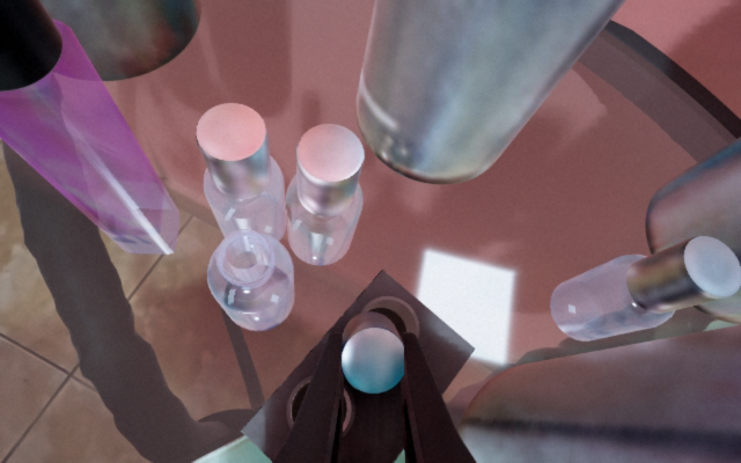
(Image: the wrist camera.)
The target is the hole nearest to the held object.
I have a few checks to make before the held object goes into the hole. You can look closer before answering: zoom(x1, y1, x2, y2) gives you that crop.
zoom(280, 240, 460, 420)
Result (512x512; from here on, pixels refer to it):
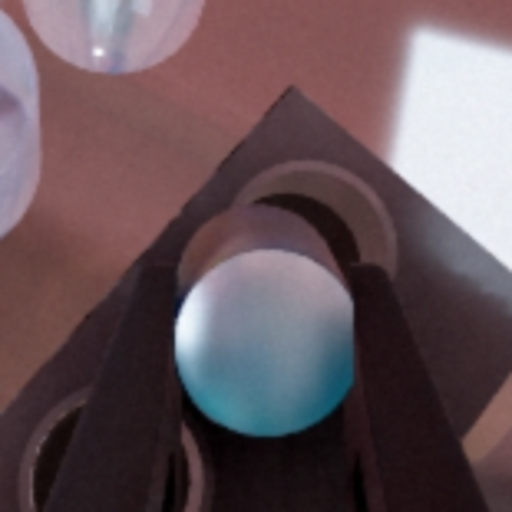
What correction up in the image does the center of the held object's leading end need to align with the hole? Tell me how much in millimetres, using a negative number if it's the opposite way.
4.5
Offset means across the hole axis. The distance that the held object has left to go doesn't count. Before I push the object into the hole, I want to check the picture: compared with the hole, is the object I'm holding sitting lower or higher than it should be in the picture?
lower
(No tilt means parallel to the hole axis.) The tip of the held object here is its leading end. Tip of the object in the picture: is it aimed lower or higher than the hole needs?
higher
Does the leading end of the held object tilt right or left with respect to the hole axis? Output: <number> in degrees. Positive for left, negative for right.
-5
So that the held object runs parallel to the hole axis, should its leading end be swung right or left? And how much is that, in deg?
Left, 5 degrees
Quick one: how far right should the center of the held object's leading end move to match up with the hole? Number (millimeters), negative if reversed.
6.5
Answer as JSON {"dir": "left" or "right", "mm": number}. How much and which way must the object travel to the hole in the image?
{"dir": "right", "mm": 6.5}
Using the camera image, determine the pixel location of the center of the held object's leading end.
(256, 284)
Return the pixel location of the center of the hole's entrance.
(309, 248)
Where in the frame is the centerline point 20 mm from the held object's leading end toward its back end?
(267, 337)
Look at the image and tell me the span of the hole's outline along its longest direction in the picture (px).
162 px
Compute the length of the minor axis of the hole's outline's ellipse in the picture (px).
154 px
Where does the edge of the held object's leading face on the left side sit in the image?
(176, 280)
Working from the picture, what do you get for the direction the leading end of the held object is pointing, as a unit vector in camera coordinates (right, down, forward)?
[-0.05, 0.00, 1.00]
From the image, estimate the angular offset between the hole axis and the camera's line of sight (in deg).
14 degrees
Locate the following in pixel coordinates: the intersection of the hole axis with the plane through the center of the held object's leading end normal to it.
(317, 242)
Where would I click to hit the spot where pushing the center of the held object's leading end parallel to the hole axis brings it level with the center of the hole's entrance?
(250, 289)
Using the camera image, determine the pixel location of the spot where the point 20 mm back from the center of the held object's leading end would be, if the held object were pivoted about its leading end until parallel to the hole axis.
(289, 255)
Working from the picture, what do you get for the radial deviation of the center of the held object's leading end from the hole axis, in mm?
7.8 mm
